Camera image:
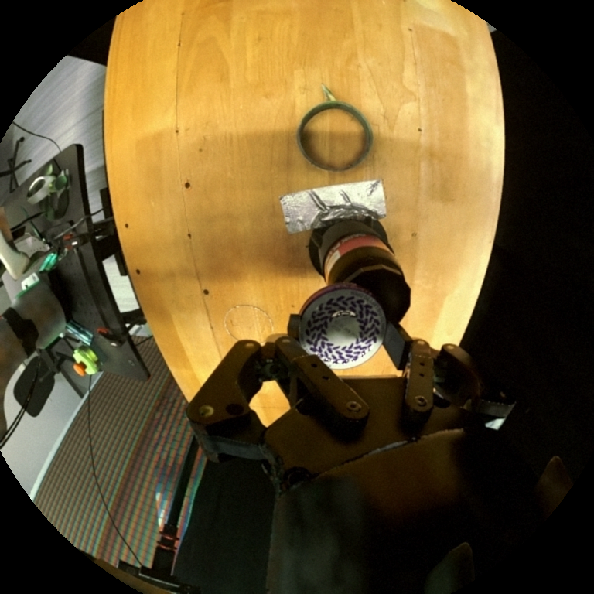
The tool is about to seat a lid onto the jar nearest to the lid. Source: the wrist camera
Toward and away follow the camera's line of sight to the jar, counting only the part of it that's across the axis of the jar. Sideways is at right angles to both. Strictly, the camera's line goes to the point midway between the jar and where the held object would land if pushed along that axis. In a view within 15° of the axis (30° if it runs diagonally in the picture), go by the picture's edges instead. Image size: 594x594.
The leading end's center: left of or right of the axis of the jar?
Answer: Left
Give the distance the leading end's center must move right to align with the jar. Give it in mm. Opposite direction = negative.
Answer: 29.7
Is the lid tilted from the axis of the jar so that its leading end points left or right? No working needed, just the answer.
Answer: Left
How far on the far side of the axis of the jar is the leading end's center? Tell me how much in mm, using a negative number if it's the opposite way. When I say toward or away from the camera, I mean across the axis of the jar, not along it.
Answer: 0.8
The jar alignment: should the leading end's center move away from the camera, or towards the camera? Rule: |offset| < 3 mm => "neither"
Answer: neither
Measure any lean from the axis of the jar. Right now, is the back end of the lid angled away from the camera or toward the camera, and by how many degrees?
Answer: Toward the camera, 11 degrees
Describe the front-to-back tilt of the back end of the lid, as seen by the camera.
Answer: Leaning toward the camera
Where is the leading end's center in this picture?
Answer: (341, 326)
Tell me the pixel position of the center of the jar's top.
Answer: (375, 304)
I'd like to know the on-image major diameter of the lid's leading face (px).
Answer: 90 px
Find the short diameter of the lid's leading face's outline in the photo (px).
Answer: 80 px
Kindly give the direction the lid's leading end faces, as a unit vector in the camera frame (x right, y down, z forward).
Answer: [0.02, -0.30, 0.95]
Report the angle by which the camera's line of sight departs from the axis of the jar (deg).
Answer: 35°
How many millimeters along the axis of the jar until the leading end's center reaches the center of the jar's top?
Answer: 13.8 mm
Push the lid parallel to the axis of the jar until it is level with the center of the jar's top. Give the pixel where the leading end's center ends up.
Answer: (339, 316)
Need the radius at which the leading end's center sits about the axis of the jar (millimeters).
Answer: 29.7 mm
